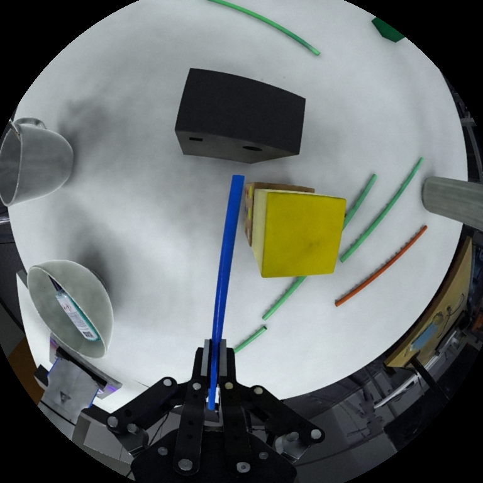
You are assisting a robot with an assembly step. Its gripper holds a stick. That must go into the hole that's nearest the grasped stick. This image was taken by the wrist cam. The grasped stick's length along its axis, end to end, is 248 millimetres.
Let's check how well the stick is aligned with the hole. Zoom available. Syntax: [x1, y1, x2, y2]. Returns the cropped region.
[200, 120, 300, 220]
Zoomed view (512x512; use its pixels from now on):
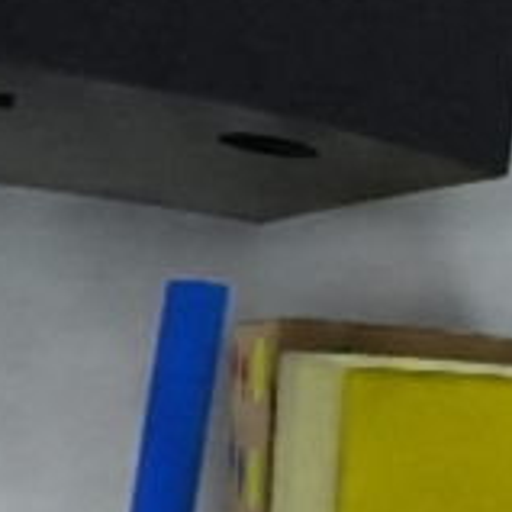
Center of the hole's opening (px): [268, 145]
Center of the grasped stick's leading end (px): [198, 284]
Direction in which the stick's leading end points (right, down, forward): [0.14, -0.98, -0.16]
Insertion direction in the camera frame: [0.15, -0.94, -0.30]
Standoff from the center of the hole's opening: 18.5 mm
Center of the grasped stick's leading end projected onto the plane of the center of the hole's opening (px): [220, 142]
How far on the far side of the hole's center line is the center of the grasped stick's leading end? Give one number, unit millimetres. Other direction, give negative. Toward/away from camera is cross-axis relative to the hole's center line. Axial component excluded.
2.7
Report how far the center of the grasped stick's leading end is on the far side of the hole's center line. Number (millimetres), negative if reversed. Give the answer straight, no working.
2.7
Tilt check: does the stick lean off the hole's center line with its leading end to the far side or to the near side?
Far side
